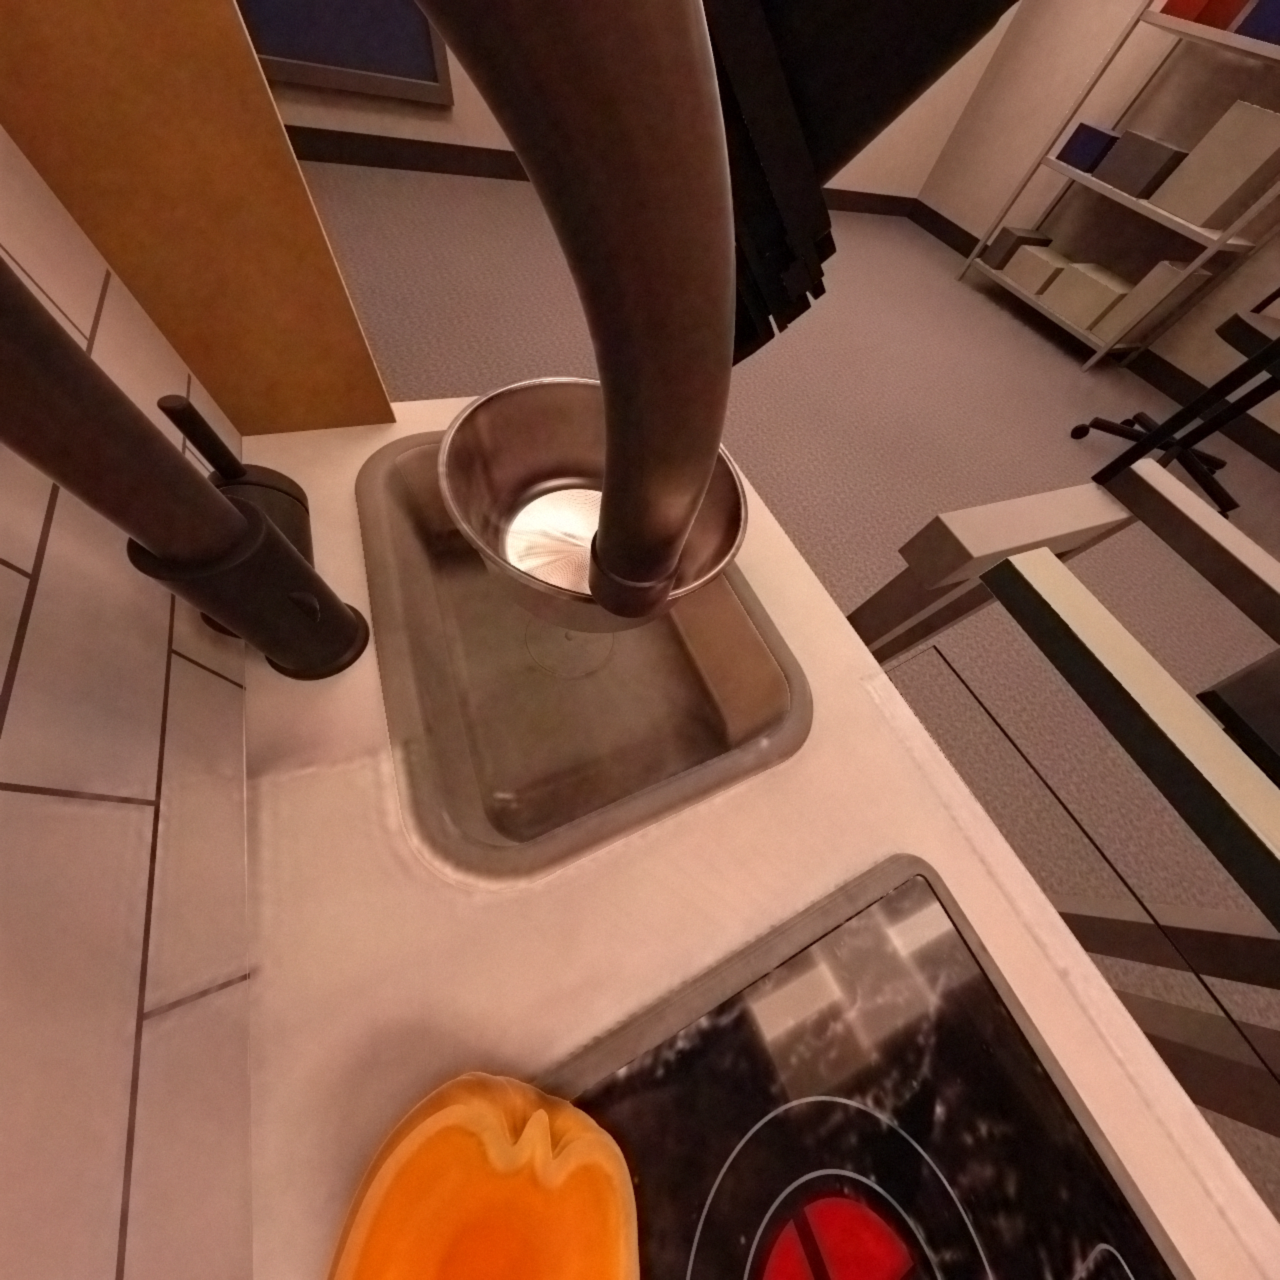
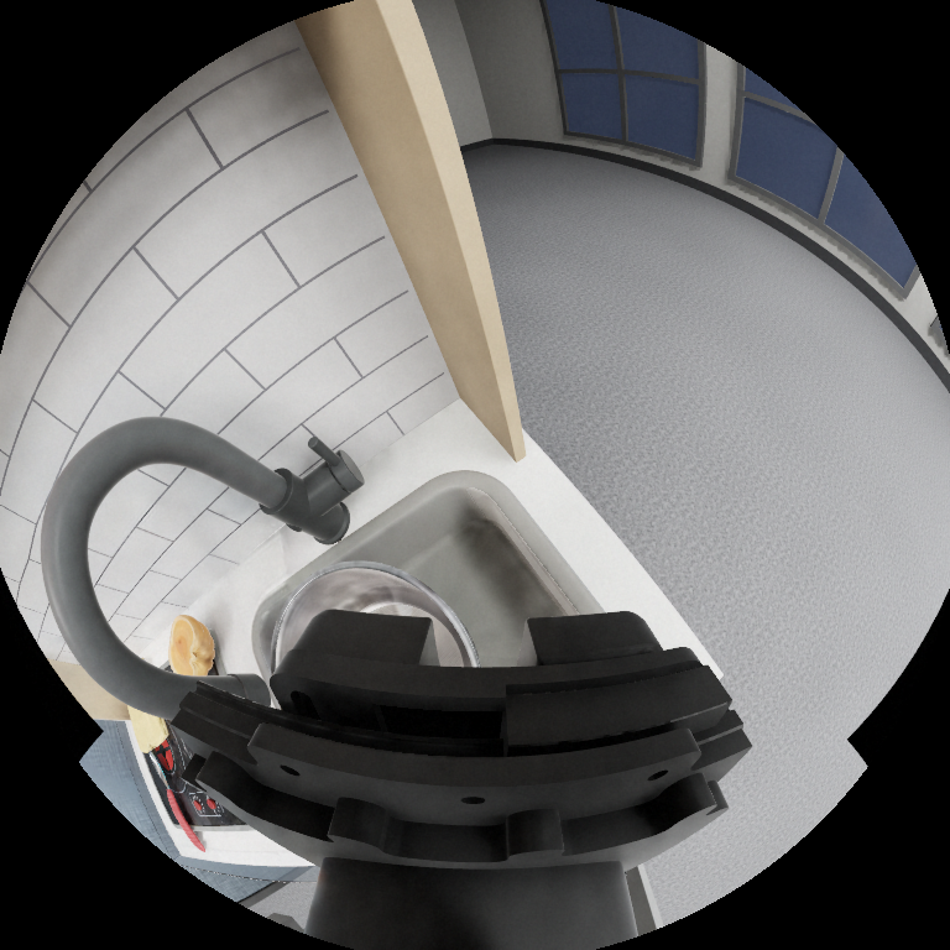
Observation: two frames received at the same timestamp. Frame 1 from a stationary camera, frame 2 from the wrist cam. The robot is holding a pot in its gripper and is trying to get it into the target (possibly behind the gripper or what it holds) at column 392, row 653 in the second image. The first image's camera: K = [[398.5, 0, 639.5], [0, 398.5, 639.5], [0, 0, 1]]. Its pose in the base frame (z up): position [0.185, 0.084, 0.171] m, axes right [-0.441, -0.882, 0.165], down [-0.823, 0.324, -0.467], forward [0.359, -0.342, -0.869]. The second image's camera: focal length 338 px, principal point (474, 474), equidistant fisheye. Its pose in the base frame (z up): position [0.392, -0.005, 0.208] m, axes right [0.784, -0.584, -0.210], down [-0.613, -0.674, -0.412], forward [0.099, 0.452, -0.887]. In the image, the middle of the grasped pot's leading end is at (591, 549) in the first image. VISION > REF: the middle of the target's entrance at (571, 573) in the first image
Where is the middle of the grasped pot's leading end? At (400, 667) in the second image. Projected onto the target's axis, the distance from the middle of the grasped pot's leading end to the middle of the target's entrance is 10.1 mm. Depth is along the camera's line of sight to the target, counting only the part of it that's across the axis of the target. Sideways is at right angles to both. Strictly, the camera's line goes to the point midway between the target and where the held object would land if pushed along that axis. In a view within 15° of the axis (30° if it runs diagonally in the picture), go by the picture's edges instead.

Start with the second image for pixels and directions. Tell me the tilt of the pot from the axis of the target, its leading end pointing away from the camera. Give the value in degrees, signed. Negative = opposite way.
-2

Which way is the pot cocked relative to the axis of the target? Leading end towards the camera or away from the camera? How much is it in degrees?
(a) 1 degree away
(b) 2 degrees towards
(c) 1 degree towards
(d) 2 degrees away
b

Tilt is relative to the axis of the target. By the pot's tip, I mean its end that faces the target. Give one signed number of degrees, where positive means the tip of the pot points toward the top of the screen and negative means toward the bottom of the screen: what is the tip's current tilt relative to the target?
4

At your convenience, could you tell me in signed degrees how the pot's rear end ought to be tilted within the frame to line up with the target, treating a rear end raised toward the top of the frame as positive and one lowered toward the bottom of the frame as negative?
+4°

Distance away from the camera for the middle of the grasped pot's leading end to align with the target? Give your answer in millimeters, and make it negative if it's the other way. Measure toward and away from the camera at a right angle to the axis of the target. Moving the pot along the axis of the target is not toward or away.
8
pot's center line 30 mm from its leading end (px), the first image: (599, 505)
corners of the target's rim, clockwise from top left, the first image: (364, 448), (632, 419), (815, 721), (449, 884)
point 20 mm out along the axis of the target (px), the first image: (572, 547)
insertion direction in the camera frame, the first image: [-0.16, 0.47, 0.87]
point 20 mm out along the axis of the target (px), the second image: (378, 655)
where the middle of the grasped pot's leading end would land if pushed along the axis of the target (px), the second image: (407, 665)
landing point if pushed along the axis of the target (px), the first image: (590, 562)

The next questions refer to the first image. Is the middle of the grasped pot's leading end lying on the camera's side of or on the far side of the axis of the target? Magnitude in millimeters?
far side, 9 mm

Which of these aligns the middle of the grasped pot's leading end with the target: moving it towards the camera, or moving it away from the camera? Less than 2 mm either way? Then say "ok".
towards

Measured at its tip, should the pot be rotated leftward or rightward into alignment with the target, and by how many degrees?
Rightward, 4°

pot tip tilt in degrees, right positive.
-4
